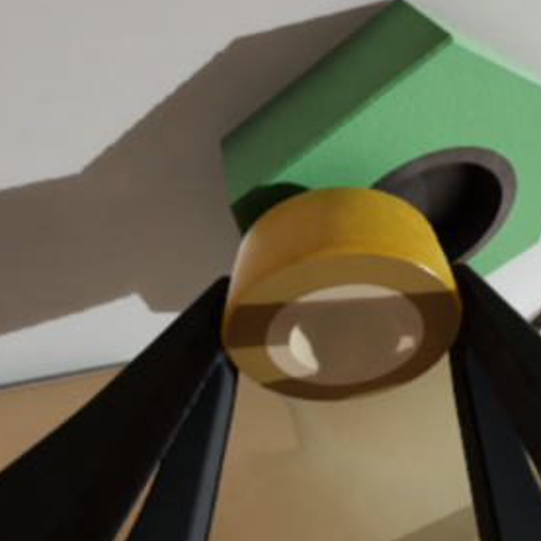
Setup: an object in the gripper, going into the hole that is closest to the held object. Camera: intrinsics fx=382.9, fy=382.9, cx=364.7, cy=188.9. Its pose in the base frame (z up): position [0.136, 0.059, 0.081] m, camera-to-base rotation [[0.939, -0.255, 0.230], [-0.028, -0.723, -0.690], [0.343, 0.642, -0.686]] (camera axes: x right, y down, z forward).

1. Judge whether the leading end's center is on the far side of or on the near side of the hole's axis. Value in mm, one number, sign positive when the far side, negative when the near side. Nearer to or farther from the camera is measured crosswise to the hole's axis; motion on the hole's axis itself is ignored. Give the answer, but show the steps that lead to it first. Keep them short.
Leading end at (340, 266), hole at (427, 230)
Gap along the axis ≈ 8.7 mm
Pushed straight in, it lands at (329, 236)
Its miss has a component of 39.3 px to the near side
Scale that way ≈ 2.39 px/mm
Offset = 39.3 / 2.39 = 16.4 mm
Answer: -16.4
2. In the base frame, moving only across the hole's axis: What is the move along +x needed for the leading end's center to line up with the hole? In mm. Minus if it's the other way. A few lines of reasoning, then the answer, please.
Move right ≈ 22.6 mm, along [0.95, 0.30, 0.00]
Move to the far side ≈ 16.5 mm, along [0.30, -0.95, 0.00]
x: 22.6 × 0.95 + 16.5 × 0.3 = 26.4 mm
Answer: 26.4
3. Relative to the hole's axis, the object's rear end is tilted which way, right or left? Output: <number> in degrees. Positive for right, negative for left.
-9
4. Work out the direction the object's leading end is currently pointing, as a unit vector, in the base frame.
[0.23, -0.18, -0.96]
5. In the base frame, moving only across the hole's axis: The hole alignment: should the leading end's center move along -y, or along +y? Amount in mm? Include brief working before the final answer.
Move right ≈ 22.6 mm, along [0.95, 0.30, 0.00]
Move to the far side ≈ 16.5 mm, along [0.30, -0.95, 0.00]
y: 22.6 × 0.3 + 16.5 × -0.95 = -8.9 mm
Answer: -y, 8.9 mm
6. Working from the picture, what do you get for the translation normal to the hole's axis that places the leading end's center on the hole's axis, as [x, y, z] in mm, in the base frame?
[26.4, -9.0, 0.0]
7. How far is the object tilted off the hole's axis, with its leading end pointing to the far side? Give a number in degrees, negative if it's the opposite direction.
14
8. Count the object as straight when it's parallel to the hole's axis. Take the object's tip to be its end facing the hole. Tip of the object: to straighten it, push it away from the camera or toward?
Toward
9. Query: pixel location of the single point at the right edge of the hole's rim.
(502, 191)
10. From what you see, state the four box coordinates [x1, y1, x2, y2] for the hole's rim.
[347, 162, 502, 283]
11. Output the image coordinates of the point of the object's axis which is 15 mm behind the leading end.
(345, 323)
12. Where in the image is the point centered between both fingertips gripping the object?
(344, 289)
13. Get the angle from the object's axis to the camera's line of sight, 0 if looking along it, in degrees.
45°
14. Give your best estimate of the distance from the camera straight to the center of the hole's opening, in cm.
10.4 cm
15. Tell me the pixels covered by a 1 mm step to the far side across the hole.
2.1
